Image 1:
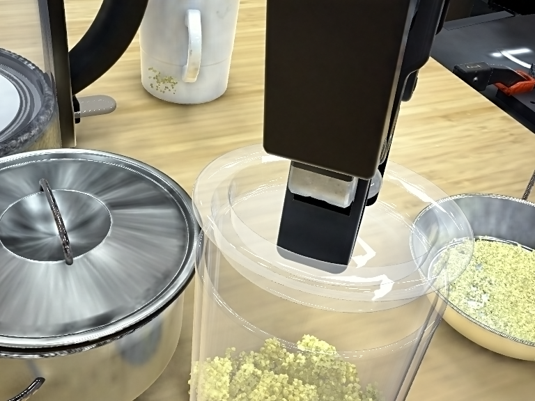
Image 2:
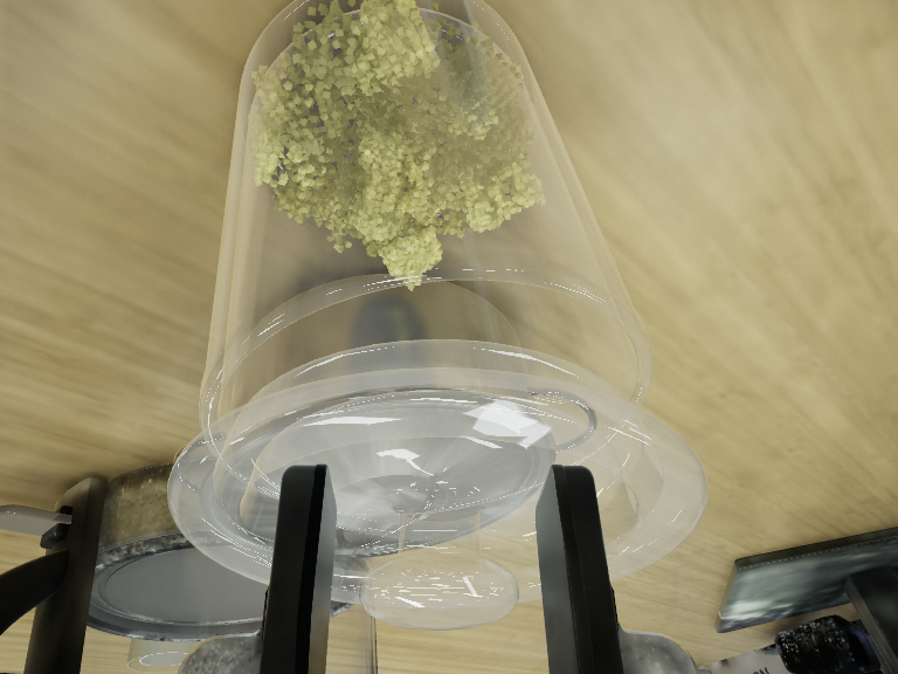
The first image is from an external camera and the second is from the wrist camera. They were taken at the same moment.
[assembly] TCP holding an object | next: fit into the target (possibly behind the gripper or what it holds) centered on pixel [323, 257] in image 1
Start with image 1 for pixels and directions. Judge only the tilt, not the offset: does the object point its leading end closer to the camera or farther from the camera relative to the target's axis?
closer
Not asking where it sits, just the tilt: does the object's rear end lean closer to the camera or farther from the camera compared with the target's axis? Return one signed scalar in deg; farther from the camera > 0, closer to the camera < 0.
7
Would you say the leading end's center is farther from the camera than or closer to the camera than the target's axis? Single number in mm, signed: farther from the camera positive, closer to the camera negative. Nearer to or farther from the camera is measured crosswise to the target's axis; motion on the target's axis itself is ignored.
0
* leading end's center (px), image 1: (325, 242)
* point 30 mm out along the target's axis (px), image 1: (339, 186)
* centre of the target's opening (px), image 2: (434, 423)
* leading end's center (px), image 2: (439, 453)
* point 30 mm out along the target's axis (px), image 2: (457, 577)
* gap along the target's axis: 6 mm
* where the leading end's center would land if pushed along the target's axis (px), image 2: (434, 424)
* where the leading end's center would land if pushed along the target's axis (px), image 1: (322, 256)
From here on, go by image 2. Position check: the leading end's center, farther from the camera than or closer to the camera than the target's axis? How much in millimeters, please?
0 mm
